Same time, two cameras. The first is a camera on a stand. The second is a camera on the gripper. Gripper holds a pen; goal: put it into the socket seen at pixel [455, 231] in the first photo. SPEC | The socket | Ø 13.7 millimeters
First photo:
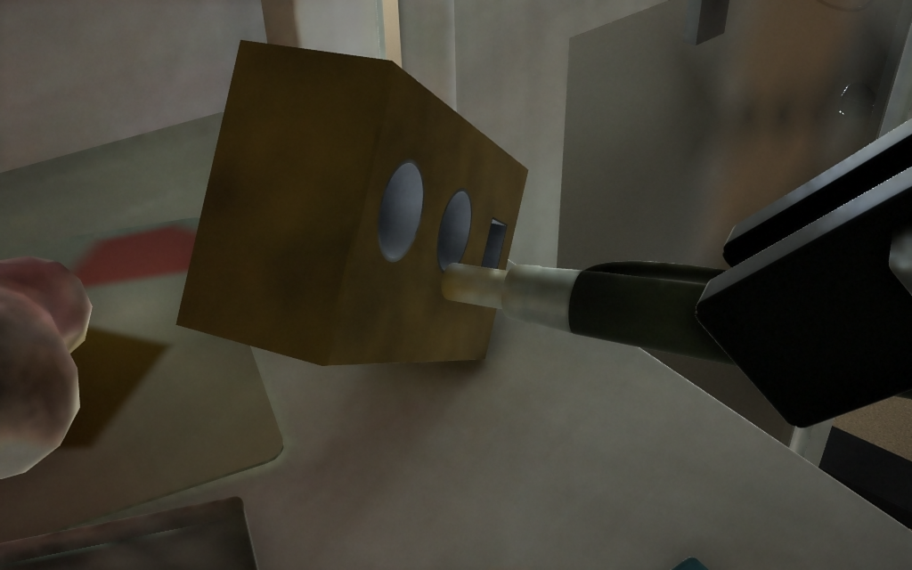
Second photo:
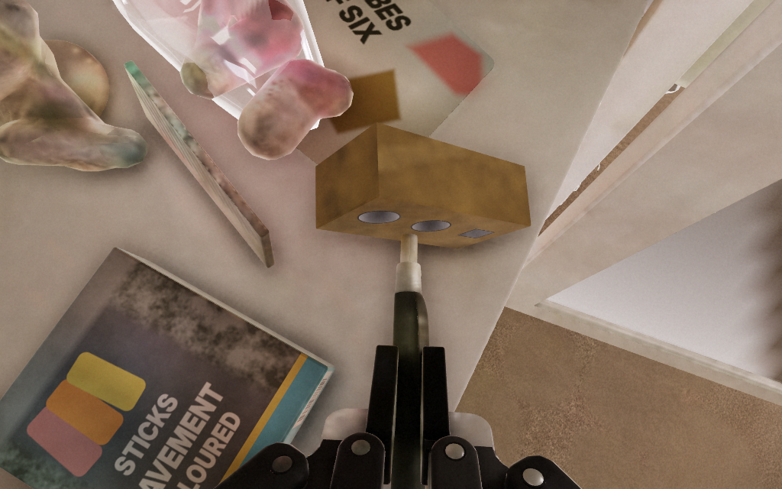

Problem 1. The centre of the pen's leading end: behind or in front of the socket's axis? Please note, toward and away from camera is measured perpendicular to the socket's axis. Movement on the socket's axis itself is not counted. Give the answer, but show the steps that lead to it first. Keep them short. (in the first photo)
The first photo: leading end at (449, 281), socket at (455, 231)
The second photo: leading end at (409, 236), socket at (430, 226)
Let g be the gap along the axis, d the offset away from the first photo's camera, and s the offset downward in the first photo
s ≈ 8.1 mm
In the first photo it looks 0.7 mm out along the axis: 0.94 g + 0.35 d - 0.01 s = 0.7
In the second photo it looks -8.2 mm across the axis (right is positive): 0.77 d - 0.63 s = -8.2
Solving: g = 2.3 mm, d = -4.0 mm
So: In front
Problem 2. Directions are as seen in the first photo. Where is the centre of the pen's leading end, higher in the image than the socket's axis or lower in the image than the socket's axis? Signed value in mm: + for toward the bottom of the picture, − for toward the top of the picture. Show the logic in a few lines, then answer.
Leading end at (449, 281), socket at (455, 231)
Gap along the axis ≈ 2.3 mm
Pushed straight in, it lands at (436, 278)
Its miss has a component of 49.3 px toward the bottom of the picture
Scale that way ≈ 6.06 px/mm
Offset = 49.3 / 6.06 = 8.1 mm
So: 8.1
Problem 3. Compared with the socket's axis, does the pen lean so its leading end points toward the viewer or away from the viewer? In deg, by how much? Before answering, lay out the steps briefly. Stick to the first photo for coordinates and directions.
If it were straight, the pen would be seen about 70° from end-on
It's seen about 63° from end-on
Its tail end leans 70 - 63 = 7° toward the viewer, so its leading end points away from the viewer
So: 7 deg away
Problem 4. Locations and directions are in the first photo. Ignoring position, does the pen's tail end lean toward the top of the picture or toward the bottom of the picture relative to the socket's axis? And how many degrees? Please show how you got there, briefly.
Leading end at (449, 281)
30 mm back along its center line: (629, 310)
If it were straight, that would be at (631, 322)
The difference has a component of 12.2 px toward the top of the picture
At about 6.74 px/mm, that's 12.2 / 6.74 = 1.8 mm
Its tail end leans asin(1.8 / 30) = 3° that way, so its leading end points toward the bottom of the picture
So: 3 deg up
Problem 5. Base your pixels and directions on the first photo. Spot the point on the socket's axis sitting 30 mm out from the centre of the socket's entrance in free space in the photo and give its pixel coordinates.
(632, 268)
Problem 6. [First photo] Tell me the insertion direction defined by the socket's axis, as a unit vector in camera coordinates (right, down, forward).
[-0.92, -0.21, 0.34]
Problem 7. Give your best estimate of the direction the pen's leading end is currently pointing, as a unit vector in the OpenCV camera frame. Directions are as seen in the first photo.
[-0.89, -0.15, 0.44]
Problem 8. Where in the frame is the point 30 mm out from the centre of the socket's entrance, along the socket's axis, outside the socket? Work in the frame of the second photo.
(436, 308)
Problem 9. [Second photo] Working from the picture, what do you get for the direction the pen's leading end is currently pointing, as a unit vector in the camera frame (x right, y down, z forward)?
[0.02, -0.94, 0.35]
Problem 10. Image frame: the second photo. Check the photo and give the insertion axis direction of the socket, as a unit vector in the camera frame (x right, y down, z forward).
[-0.04, -0.97, 0.24]
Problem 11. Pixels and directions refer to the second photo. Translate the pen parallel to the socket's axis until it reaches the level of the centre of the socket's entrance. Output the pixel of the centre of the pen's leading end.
(408, 230)
